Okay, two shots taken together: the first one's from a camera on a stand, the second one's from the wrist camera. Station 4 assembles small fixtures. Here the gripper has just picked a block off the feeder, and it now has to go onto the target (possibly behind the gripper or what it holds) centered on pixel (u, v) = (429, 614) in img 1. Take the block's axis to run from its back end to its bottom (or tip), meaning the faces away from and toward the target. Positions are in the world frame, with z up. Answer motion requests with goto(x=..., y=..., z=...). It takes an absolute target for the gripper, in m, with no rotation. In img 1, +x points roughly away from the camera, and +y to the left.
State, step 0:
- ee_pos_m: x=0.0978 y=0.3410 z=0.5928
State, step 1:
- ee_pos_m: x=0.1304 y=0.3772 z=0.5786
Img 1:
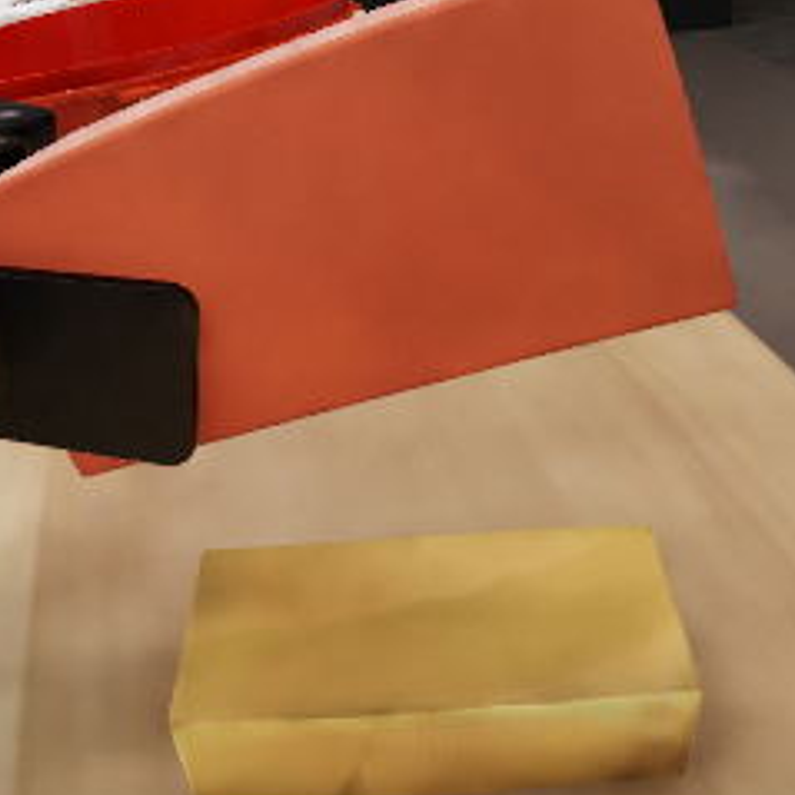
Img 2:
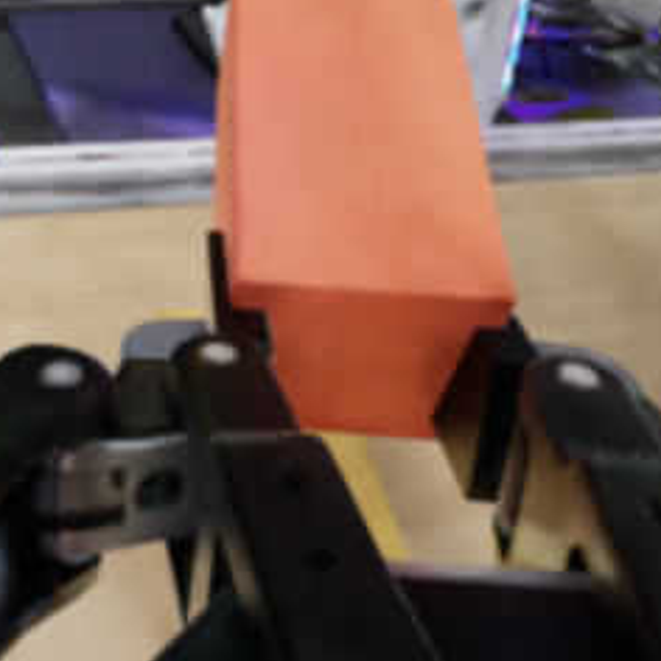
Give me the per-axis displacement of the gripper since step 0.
x=0.0326 y=0.0362 z=-0.0142
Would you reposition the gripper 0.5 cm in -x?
goto(x=0.1254, y=0.3772, z=0.5786)
